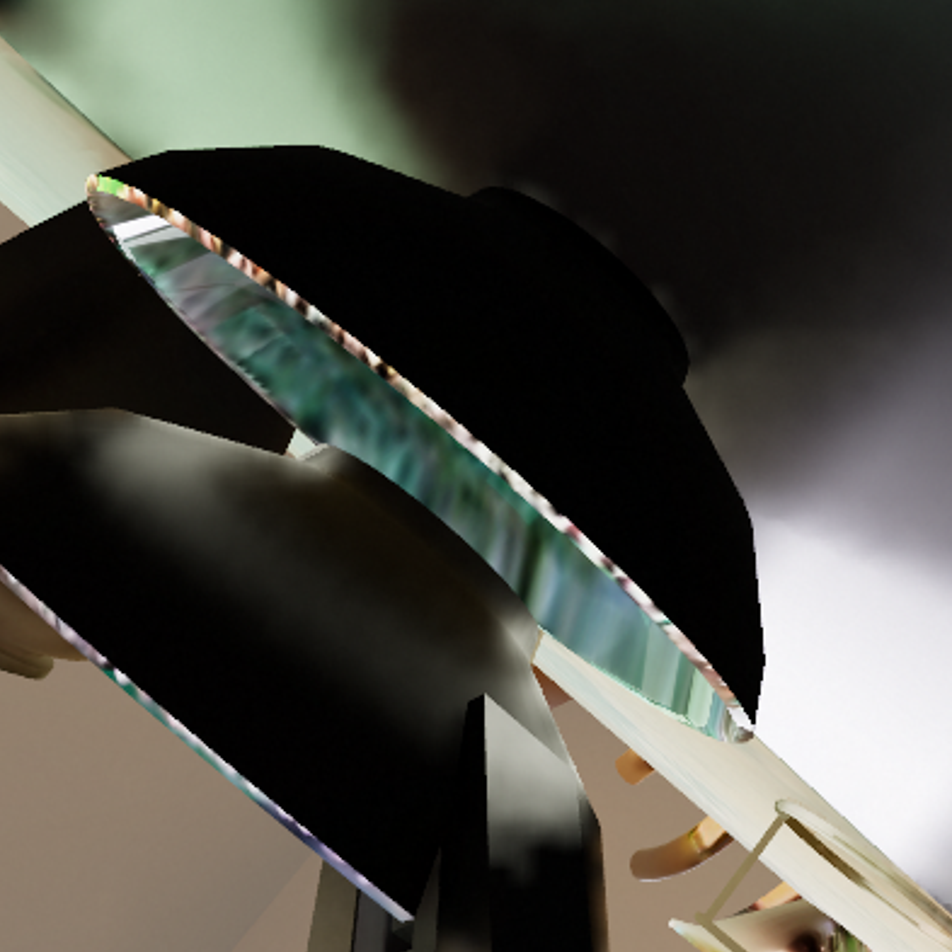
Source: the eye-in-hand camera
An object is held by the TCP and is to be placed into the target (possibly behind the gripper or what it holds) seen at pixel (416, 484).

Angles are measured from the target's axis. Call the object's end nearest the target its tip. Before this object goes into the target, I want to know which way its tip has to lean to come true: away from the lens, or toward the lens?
Toward the lens
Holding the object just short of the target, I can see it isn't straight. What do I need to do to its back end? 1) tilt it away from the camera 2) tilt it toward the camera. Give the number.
1
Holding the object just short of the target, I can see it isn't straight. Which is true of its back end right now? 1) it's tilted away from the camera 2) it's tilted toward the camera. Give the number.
2
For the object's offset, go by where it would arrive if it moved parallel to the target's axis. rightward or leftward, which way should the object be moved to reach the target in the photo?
leftward
